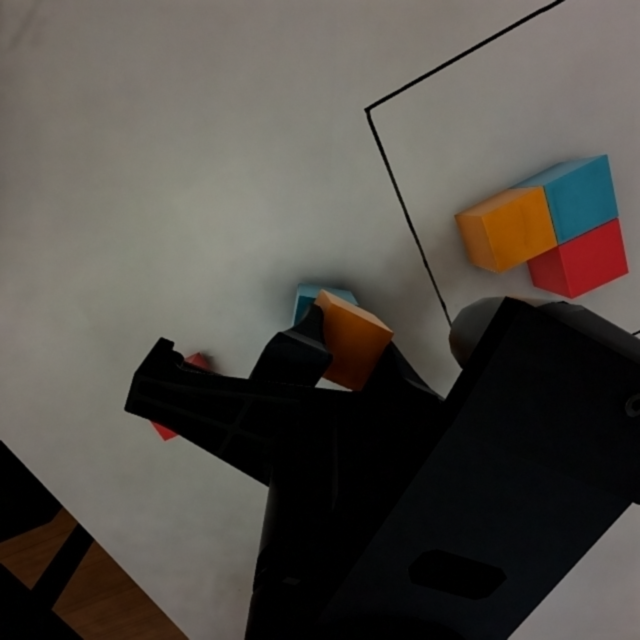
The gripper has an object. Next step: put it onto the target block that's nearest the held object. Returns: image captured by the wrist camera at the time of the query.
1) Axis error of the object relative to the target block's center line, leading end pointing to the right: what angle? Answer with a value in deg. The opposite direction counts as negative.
-4.2

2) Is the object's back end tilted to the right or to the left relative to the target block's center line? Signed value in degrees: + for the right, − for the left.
+4.2

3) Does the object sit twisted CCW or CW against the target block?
It sits twisted 16.8° CW.

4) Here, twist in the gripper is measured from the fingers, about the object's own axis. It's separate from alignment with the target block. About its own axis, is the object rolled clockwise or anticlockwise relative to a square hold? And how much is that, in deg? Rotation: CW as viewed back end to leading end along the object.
1.1° clockwise

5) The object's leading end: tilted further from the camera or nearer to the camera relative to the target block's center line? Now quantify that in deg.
1.6° further

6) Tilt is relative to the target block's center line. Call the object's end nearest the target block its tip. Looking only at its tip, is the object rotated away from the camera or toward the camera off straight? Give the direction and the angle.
Away from the camera, 1.6°

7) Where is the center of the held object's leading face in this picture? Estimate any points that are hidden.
[334, 328]

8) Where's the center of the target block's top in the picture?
[323, 329]

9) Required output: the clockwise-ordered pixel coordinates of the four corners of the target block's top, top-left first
[298, 295], [359, 305], [346, 361], [288, 352]

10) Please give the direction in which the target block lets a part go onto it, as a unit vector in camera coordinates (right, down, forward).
[-0.06, -0.31, 0.95]

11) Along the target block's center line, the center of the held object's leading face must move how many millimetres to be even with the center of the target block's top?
3.1 mm

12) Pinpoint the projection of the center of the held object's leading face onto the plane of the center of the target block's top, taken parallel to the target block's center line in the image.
[333, 327]
